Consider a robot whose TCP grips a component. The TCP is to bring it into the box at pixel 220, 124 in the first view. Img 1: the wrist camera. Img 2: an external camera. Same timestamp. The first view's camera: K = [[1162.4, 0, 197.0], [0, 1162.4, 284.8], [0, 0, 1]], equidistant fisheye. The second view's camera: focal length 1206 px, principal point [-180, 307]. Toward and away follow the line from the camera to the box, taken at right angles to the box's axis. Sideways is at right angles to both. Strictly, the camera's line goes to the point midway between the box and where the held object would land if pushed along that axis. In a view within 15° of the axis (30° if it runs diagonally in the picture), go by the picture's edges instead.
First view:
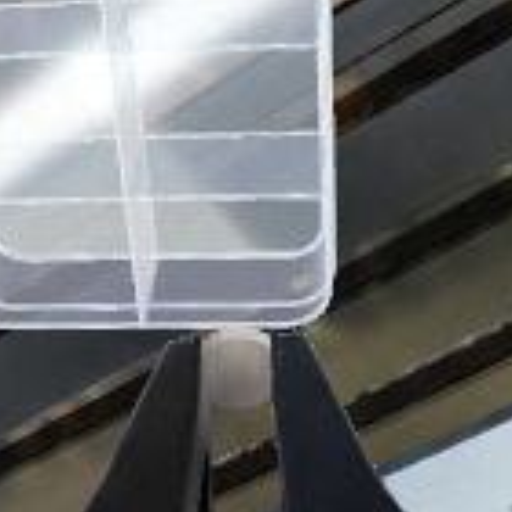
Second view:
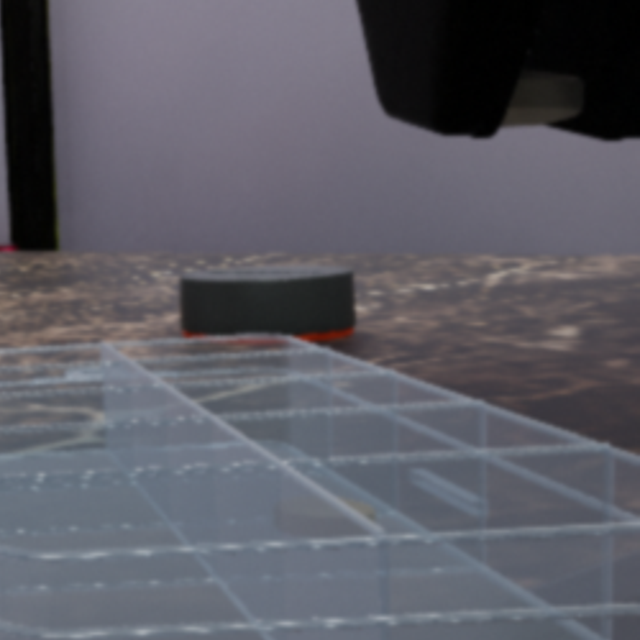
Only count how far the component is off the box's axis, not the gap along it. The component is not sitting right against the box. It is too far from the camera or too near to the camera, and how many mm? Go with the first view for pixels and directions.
Too far from the camera, by 17.5 mm.

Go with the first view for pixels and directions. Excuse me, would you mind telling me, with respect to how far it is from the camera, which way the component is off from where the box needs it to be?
Too far from the camera

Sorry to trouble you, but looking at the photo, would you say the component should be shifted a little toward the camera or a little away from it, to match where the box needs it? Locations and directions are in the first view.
toward

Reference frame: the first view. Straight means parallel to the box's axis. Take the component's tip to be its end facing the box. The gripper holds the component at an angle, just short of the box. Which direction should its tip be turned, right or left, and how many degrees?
Right, 5 degrees

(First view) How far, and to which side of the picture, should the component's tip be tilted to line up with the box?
5° to the right

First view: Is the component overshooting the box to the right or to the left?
right

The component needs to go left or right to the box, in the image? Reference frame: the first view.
Left

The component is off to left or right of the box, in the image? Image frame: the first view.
Right
